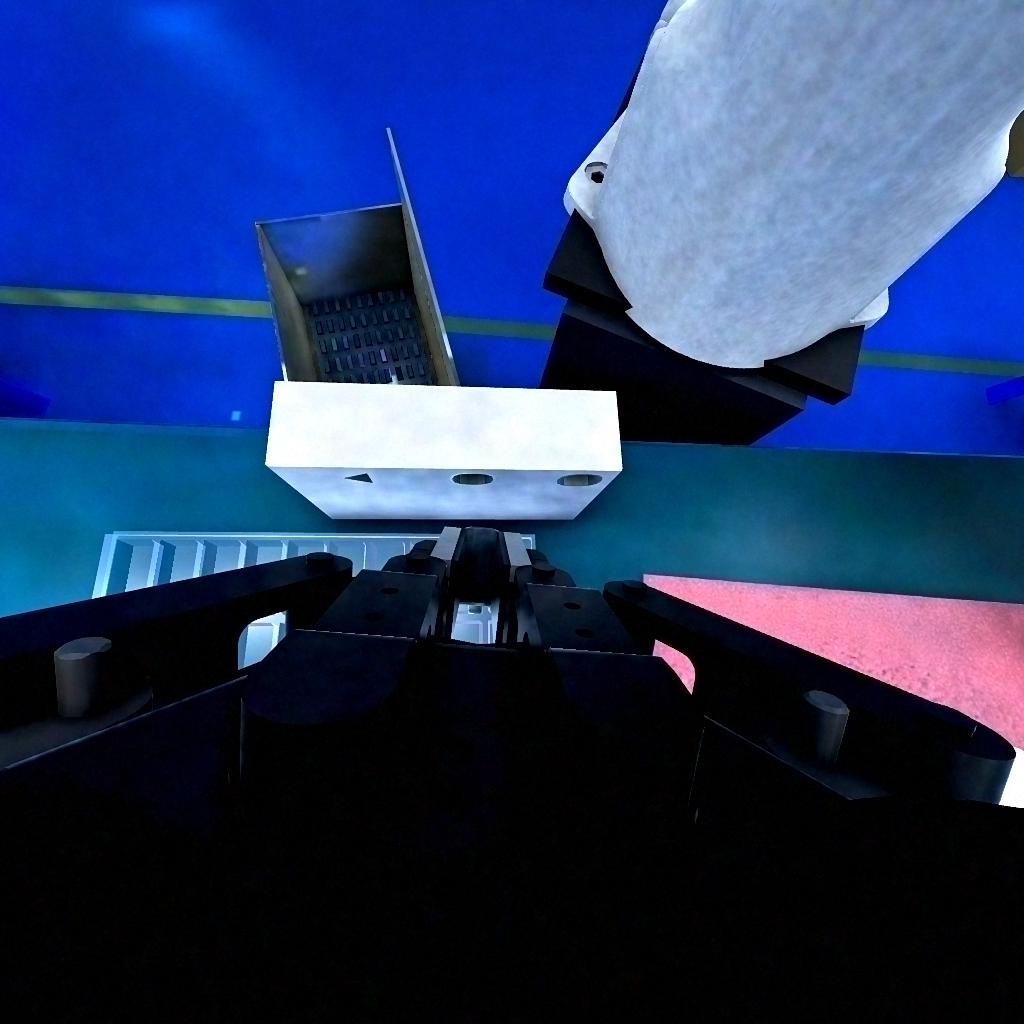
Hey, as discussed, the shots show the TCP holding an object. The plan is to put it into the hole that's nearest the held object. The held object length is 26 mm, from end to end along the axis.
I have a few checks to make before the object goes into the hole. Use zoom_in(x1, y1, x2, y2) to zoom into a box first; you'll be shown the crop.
zoom_in(400, 440, 610, 650)
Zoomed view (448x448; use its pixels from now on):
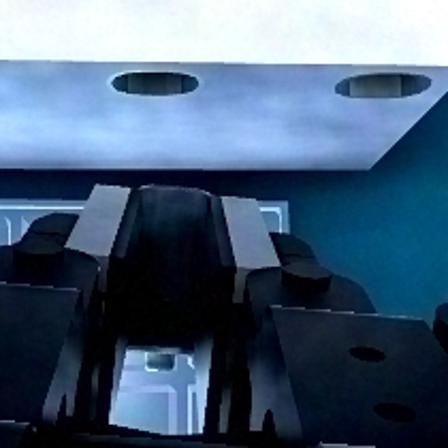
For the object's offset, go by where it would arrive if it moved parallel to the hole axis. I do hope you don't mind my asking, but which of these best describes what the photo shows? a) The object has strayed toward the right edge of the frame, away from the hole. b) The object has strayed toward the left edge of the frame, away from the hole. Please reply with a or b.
a
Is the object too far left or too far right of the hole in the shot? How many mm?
Right, 3 mm
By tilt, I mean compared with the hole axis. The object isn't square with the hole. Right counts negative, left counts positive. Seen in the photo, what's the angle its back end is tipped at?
6°
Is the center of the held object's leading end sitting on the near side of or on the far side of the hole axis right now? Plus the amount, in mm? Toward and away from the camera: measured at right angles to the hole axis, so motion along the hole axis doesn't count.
near side, 1 mm
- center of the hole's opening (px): (155,84)
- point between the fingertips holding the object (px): (168,274)
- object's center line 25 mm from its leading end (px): (159,360)
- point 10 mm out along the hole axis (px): (155,145)
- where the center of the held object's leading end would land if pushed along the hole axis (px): (174,81)
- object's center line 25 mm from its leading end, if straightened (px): (175,361)
